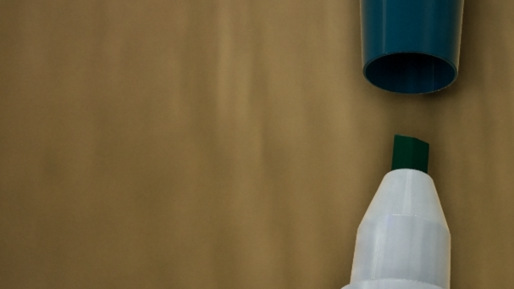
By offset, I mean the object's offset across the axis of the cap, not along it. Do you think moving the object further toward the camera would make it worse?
Yes
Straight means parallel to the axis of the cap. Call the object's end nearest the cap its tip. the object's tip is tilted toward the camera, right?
no
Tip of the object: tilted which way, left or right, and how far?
3° to the right
